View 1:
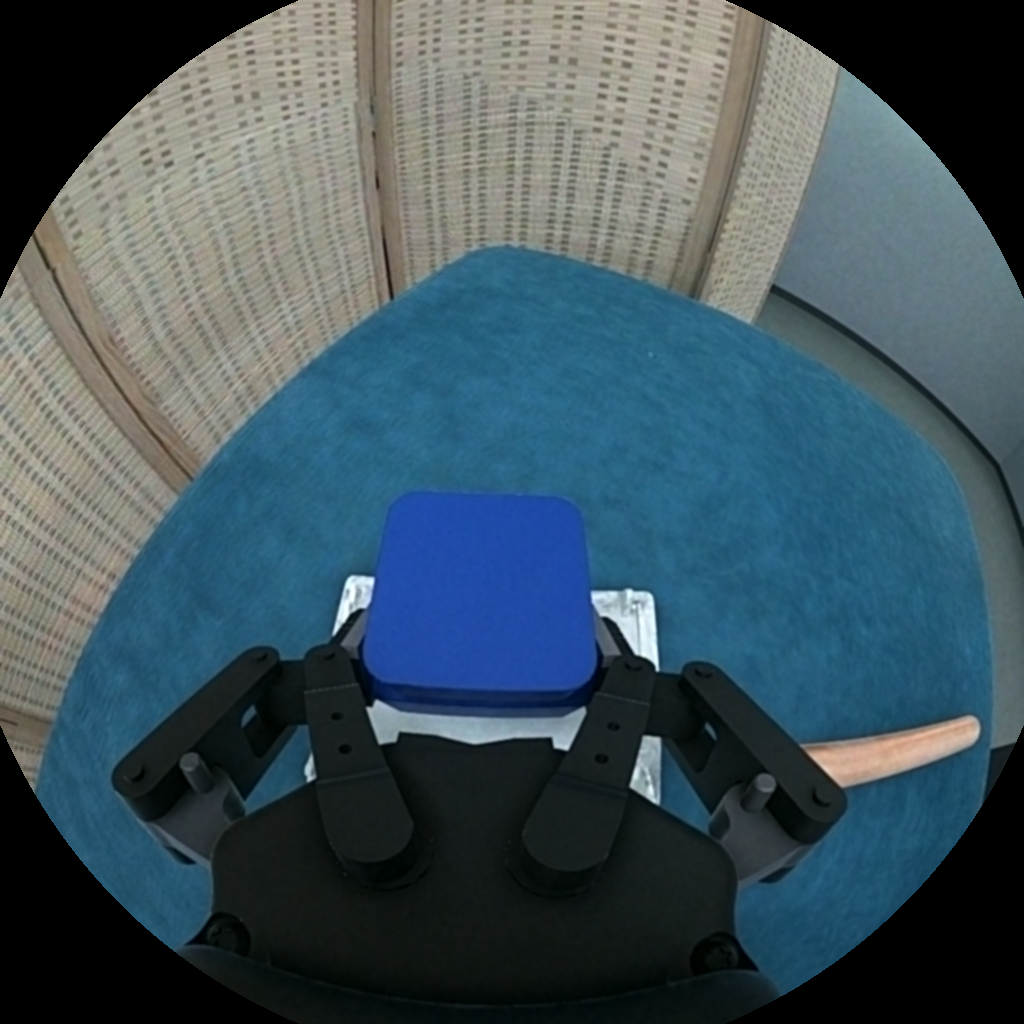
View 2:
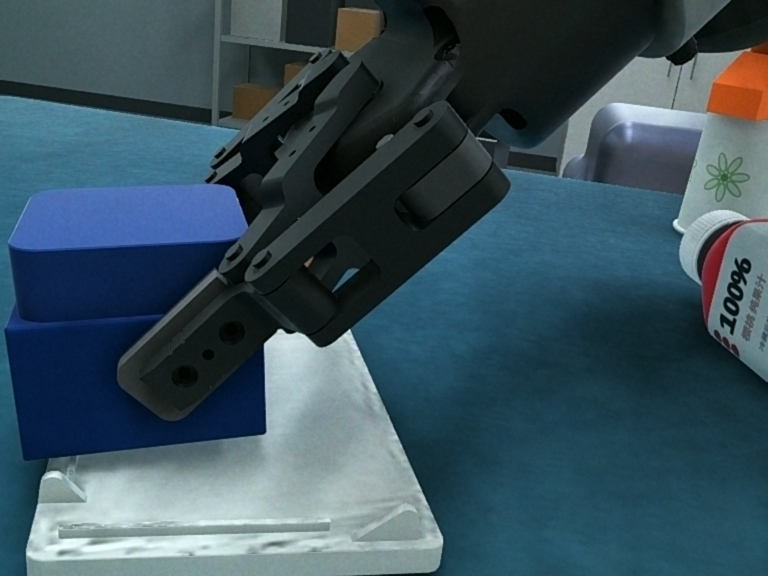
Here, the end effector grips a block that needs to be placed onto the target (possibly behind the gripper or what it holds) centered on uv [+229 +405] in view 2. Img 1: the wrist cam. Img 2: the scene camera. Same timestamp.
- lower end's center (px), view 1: [483, 639]
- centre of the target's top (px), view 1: [488, 701]
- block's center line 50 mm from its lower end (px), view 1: [482, 590]
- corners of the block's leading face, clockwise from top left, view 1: [414, 566], [557, 571], [565, 717], [397, 711]
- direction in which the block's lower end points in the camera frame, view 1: [-0.06, 0.58, 0.81]
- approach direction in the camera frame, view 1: [-0.05, 0.52, 0.85]
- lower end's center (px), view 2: [149, 392]
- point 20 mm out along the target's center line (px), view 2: [232, 348]
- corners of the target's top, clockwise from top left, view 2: [85, 312], [344, 314], [447, 544], [16, 572]
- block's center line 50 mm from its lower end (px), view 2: [136, 236]
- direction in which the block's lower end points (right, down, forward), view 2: [-0.03, 0.93, 0.36]
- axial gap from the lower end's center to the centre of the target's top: 7 mm
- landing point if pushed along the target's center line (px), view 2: [149, 412]
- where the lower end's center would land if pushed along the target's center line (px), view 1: [483, 642]
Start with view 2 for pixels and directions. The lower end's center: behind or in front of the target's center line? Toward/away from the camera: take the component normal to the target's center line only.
in front
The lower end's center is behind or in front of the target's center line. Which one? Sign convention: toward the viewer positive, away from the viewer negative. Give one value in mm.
4
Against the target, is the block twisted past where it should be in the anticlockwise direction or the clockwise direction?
anticlockwise
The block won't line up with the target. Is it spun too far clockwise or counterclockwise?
It's spun 2° too far counterclockwise.
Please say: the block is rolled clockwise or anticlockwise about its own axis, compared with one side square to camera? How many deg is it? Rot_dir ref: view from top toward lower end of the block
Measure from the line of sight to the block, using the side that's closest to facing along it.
clockwise, 2°
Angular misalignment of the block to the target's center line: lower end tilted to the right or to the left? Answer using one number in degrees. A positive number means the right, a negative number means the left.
4
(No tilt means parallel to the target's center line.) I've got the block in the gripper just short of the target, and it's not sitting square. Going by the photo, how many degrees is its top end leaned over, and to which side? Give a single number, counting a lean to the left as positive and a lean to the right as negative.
4°
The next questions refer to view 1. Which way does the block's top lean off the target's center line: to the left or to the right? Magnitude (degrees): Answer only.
right, 1°
